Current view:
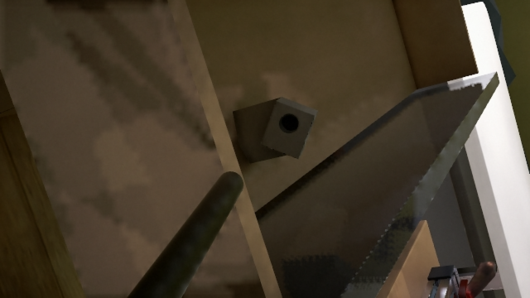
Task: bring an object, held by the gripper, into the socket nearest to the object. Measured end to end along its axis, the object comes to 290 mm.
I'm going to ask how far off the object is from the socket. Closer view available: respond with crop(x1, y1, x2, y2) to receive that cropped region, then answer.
crop(180, 90, 320, 230)
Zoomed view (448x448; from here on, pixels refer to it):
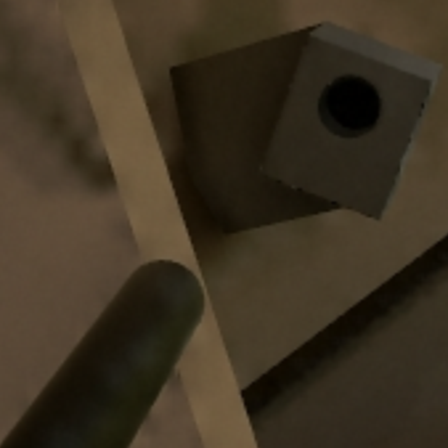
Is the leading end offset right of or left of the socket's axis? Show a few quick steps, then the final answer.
Leading end at (163, 300), socket at (349, 106)
Gap along the axis ≈ 178.3 mm
Pushed straight in, it lands at (357, 94)
Its miss has a component of 7.8 px right
Scale that way ≈ 4.61 px/mm
Offset = 7.8 / 4.61 = 1.7 mm
Answer: right
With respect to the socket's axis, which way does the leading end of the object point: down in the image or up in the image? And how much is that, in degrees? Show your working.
Leading end at (163, 300)
30 mm back along its center line: (108, 381)
If it were straight, that would be at (94, 375)
The difference has a component of 5.8 px down in the image
At about 9.61 px/mm, that's 5.8 / 9.61 = 0.6 mm
Its rear end leans asin(0.6 / 30) = 1° that way, so its leading end points up in the image
Answer: up, 1°
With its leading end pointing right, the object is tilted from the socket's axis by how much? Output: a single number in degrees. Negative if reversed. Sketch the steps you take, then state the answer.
Leading end at (163, 300)
30 mm back along its center line: (108, 381)
If it were straight, that would be at (94, 375)
The difference has a component of 14.6 px right
At about 9.69 px/mm, that's 14.6 / 9.69 = 1.5 mm
Its rear end leans asin(1.5 / 30) = 3° that way, so its leading end points left
Answer: -3
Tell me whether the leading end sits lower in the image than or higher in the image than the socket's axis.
higher
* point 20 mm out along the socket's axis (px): (336, 120)
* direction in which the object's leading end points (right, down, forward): [0.12, -0.21, 0.97]
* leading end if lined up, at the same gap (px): (150, 322)
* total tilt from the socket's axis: 3°
